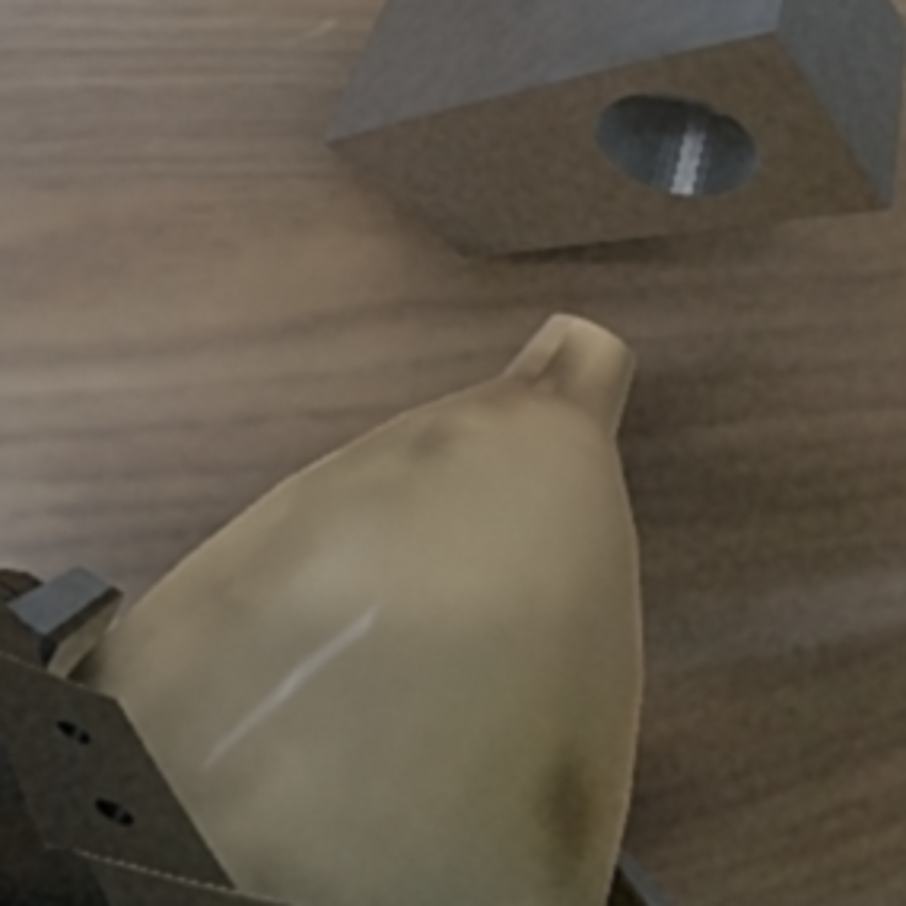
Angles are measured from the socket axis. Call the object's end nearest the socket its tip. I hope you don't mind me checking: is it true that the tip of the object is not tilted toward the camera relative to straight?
No

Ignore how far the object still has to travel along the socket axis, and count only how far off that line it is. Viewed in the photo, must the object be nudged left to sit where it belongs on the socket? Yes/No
No

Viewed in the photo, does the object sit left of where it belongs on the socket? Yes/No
Yes

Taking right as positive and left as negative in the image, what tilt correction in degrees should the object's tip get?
-12°
